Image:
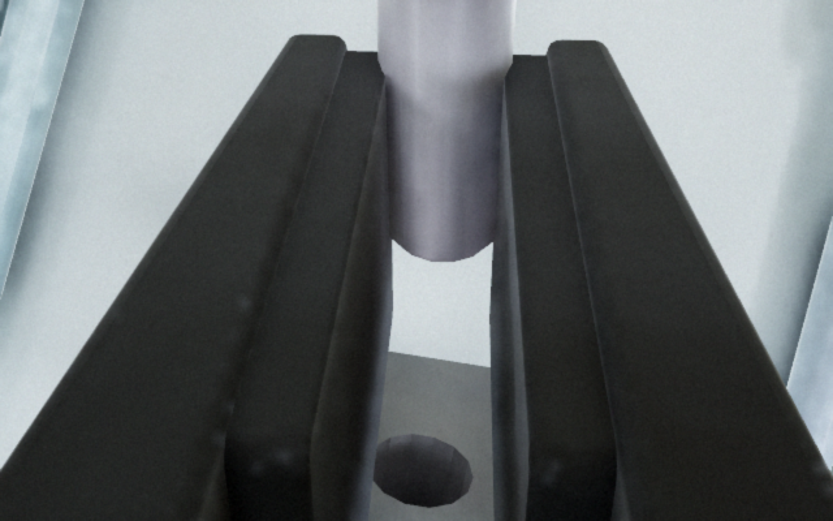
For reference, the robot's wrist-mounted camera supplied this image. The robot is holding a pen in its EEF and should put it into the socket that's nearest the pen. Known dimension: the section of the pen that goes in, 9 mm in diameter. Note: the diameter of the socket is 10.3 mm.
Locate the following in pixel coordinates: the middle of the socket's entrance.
(420, 469)

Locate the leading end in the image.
(443, 233)

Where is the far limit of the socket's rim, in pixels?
(426, 435)

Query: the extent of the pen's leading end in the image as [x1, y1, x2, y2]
[386, 200, 501, 269]

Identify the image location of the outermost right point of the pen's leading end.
(501, 237)

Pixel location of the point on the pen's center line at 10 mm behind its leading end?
(444, 118)

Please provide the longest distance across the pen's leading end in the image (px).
115 px

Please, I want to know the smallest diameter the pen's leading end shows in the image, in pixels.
69 px

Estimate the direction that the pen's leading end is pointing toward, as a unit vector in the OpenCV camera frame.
[0.01, 0.78, 0.62]

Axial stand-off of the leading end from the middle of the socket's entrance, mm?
29.1 mm

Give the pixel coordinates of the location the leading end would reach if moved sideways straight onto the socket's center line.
(474, 199)

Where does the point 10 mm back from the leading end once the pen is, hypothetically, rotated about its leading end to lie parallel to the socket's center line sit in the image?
(466, 110)

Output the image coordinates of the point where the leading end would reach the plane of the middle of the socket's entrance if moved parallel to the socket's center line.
(390, 514)

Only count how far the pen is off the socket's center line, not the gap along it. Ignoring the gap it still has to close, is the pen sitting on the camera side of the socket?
Yes

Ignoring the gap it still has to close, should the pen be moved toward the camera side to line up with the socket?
No

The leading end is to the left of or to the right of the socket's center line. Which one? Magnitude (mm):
Left, 1.9 mm

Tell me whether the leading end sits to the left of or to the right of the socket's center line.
Left

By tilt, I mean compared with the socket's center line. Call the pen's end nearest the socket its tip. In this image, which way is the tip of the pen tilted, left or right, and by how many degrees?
Right, 8 degrees

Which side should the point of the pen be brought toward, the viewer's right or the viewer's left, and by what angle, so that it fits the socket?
The viewer's left, 8°

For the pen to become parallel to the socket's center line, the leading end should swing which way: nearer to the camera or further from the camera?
Nearer

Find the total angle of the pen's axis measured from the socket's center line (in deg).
13°
